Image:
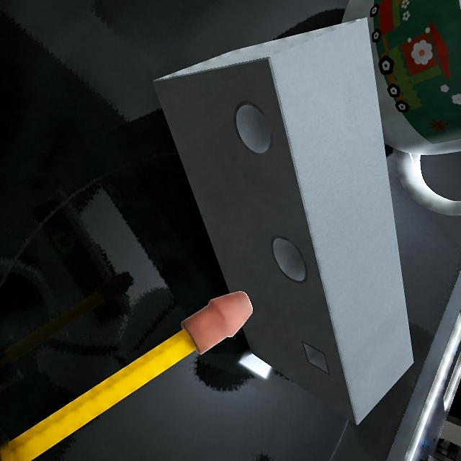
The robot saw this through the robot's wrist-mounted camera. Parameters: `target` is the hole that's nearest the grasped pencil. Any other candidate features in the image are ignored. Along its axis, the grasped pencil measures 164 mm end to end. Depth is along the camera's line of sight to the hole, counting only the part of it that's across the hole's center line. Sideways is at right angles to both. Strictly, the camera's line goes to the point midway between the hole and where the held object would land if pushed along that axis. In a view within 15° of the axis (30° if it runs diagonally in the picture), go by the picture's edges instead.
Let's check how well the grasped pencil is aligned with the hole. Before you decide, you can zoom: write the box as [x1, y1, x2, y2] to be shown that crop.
[70, 150, 350, 430]
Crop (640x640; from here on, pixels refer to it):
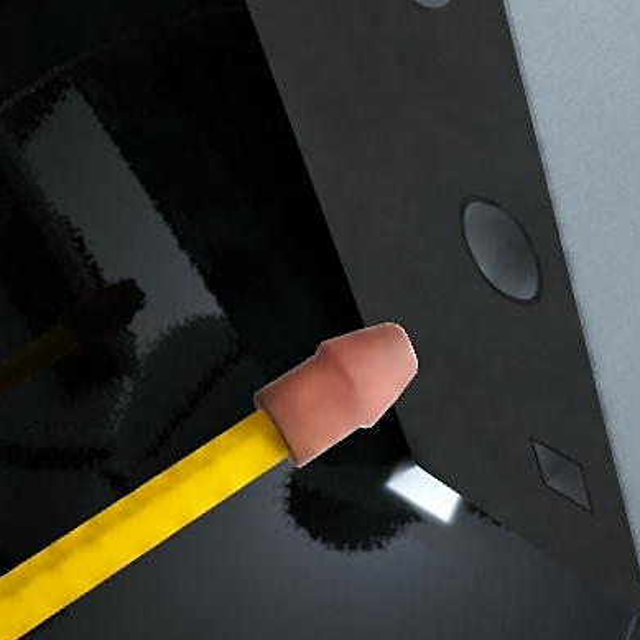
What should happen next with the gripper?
Tilt the grasped pencil's rear end 3 deg down in the image and 8 deg towards the camera, pivoting on its leading end. Shift the grasped pencil 2.8 mm up in the image and 2.9 mm towards the camera. Then slide it straight in.
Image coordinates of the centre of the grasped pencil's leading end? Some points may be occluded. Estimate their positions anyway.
(406, 344)
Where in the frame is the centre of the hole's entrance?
(499, 251)
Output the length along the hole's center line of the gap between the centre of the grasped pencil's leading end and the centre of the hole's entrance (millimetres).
20.0 mm
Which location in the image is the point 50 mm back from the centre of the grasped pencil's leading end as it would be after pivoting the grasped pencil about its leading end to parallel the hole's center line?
(99, 576)
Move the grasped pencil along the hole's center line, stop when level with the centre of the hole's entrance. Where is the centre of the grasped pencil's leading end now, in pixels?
(503, 271)
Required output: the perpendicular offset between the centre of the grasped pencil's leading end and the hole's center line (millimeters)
4.0 mm
